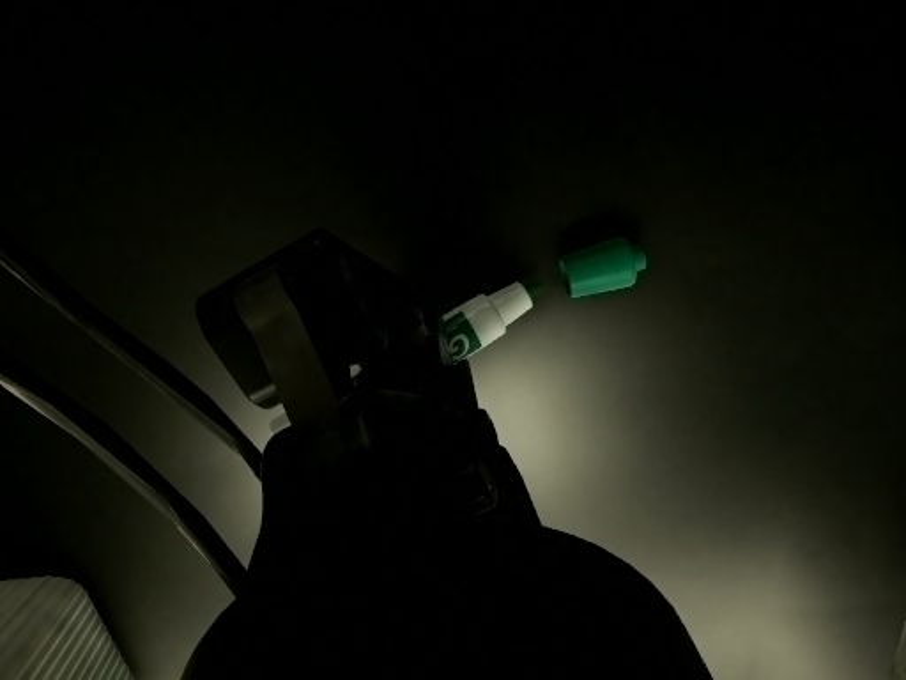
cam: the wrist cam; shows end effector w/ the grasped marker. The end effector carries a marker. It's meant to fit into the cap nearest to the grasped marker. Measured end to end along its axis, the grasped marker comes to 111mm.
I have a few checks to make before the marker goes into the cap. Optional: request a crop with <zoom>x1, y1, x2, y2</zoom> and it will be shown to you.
<zoom>410, 200, 610, 400</zoom>
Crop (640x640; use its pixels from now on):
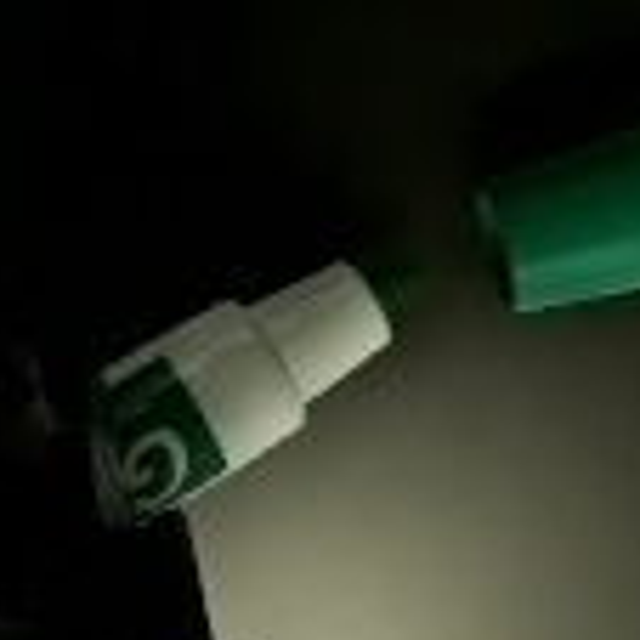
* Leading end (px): (416, 270)
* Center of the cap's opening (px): (495, 248)
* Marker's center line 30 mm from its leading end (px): (200, 402)
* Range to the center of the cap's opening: 19.8 cm
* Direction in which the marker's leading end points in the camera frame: [0.85, -0.52, 0.07]
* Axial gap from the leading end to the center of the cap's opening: 9.2 mm
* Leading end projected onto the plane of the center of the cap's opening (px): (492, 249)
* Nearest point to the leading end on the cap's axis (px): (417, 269)
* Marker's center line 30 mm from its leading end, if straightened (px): (170, 336)
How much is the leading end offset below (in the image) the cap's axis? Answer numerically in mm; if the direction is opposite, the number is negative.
0.0
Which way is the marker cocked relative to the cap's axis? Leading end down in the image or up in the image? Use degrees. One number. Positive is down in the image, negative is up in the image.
-16.1
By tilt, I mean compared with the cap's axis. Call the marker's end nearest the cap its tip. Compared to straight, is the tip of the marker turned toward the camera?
No
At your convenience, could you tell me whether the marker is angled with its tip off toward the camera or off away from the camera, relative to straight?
Away
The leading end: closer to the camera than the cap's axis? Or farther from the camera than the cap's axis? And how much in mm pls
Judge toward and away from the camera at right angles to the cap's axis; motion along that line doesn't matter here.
Unclear from this view: probably between 11.0 mm closer and 6.0 mm farther. A closer look or another angle would help.
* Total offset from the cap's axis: 2.1 mm
